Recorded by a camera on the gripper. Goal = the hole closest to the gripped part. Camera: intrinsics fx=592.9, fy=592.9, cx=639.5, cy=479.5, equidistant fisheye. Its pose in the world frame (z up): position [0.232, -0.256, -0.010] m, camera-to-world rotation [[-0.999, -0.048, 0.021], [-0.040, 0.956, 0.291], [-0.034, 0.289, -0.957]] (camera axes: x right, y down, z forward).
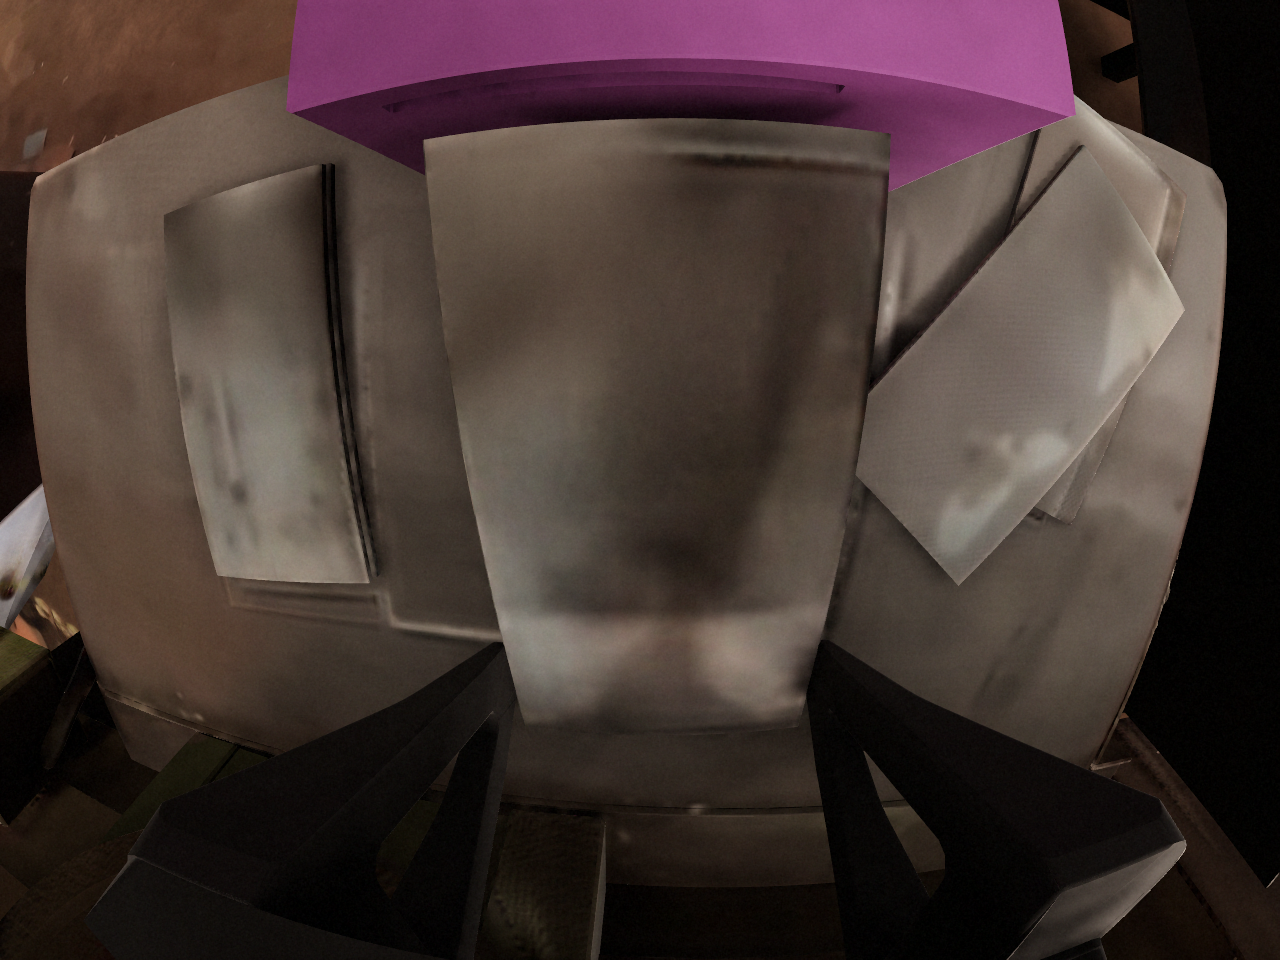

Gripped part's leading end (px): (656, 119)
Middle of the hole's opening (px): (606, 79)
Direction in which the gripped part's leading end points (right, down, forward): [-0.02, -0.86, -0.50]
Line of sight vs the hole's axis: 68.1°
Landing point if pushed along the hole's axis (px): (655, 75)
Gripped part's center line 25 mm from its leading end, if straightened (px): (659, 313)

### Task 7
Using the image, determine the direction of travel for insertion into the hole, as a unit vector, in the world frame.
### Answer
[0.06, -1.00, 0.00]

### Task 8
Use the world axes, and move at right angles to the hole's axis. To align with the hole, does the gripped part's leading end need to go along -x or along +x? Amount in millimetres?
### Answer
+x, 6 mm

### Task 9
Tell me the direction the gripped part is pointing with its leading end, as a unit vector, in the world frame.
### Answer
[0.05, -0.97, 0.23]

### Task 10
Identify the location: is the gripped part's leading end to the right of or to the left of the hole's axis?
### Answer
Right

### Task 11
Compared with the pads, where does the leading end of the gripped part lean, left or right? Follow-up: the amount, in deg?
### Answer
0.0°

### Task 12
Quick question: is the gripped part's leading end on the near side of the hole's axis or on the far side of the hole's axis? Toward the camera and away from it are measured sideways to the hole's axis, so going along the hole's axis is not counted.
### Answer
Near side

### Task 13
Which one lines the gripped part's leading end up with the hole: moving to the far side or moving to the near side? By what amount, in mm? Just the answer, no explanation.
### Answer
Far side, 1 mm

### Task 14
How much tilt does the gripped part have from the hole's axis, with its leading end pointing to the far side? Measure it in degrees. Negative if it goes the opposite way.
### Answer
-13.3

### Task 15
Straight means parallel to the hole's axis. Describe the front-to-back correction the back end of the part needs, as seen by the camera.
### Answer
Leaning toward the camera

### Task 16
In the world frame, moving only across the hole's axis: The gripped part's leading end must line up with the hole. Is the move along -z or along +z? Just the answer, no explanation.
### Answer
-z

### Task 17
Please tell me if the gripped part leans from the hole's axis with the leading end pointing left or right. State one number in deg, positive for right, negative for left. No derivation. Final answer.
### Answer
-0.6

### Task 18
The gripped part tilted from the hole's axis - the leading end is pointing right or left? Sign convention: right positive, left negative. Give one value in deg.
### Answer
-0.6
